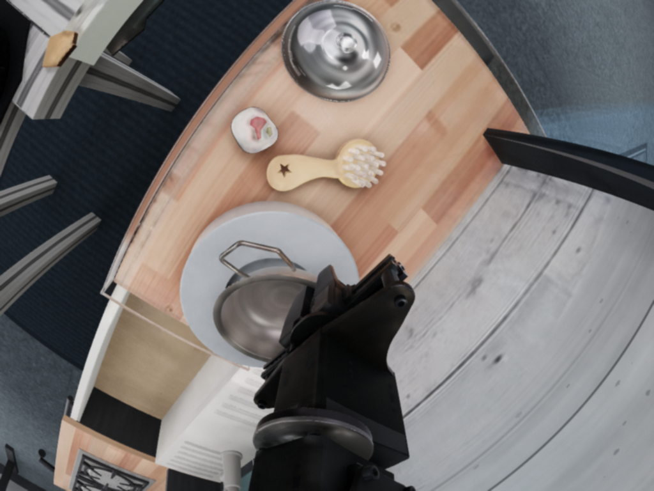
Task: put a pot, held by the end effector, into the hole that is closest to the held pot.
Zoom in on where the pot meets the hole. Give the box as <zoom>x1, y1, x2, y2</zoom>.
<zoom>200, 190, 440, 430</zoom>
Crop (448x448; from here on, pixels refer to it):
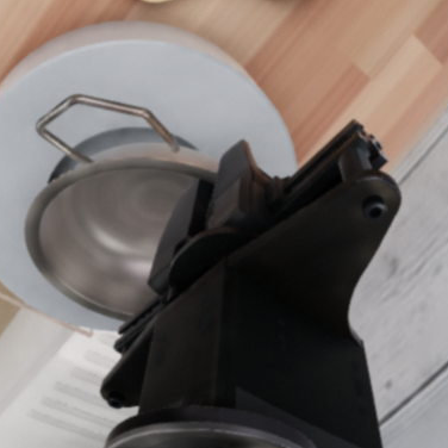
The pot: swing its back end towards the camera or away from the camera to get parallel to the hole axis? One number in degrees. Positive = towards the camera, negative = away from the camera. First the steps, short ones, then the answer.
Leading end at (160, 200)
20 mm back along its center line: (156, 238)
If it were straight, that would be at (167, 228)
The difference has a component of 9.6 px away from the camera
At about 2.21 px/mm, that's 9.6 / 2.21 = 4.3 mm
Its back end leans asin(4.3 / 20) = 12° that way, so its leading end points towards the camera
Answer: 12
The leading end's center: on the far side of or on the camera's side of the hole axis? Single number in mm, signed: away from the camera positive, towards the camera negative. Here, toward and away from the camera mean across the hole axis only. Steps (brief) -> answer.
Leading end at (160, 200), hole at (133, 209)
Gap along the axis ≈ 17.1 mm
Pushed straight in, it lands at (156, 179)
Its miss has a component of 25.6 px towards the camera
Scale that way ≈ 2.01 px/mm
Offset = 25.6 / 2.01 = 12.7 mm
Answer: -12.7
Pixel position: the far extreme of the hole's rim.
(148, 277)
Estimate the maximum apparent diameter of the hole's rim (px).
178
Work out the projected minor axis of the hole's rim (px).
150
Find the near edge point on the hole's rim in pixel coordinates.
(118, 127)
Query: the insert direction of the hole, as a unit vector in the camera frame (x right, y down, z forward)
[-0.24, -0.36, 0.90]
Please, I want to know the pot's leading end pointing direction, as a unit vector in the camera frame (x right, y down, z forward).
[-0.02, -0.58, 0.81]
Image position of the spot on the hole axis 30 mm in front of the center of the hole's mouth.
(140, 250)
